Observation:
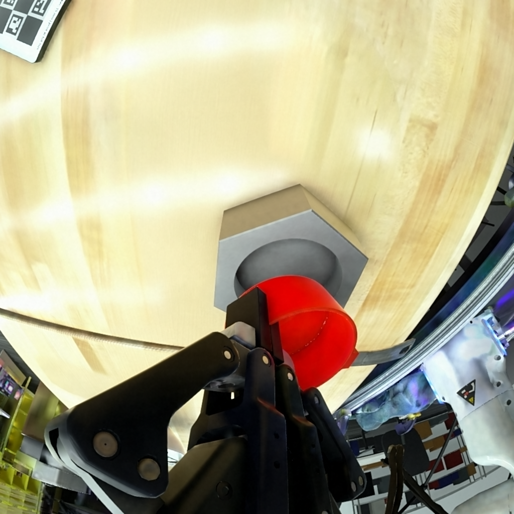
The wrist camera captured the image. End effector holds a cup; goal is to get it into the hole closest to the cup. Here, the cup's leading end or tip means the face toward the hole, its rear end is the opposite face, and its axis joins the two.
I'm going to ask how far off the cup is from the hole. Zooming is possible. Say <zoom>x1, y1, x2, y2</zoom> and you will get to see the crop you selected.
<zoom>180, 160, 380, 360</zoom>
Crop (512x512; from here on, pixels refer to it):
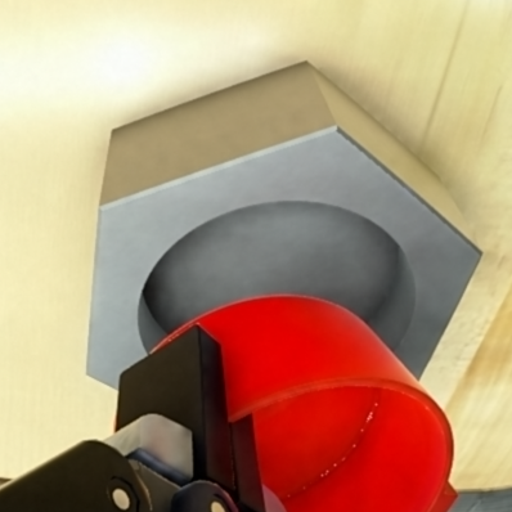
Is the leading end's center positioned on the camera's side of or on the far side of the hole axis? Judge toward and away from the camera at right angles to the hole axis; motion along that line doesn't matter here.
far side
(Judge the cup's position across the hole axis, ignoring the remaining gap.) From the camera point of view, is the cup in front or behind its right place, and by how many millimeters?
Behind, 10.9 mm
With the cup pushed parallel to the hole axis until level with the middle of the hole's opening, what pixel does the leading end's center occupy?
[246, 354]
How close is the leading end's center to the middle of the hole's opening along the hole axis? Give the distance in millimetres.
20.6 mm
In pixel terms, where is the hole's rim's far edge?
[289, 408]
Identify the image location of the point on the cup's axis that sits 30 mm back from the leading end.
[294, 500]
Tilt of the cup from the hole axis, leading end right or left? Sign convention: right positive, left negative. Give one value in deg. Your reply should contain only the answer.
-14
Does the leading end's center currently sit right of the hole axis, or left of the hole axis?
left
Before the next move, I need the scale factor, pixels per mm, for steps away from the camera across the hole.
2.8
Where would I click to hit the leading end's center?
[253, 413]
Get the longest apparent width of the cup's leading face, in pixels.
280 px
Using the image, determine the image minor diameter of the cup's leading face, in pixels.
199 px
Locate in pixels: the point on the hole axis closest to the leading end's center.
[289, 378]
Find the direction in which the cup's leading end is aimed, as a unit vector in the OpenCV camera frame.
[-0.24, -0.44, 0.86]
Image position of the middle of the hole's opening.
[279, 319]
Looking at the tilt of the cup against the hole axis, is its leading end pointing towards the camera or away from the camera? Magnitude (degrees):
away, 7°
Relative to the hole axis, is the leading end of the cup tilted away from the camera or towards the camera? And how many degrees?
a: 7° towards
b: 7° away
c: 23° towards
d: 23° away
b
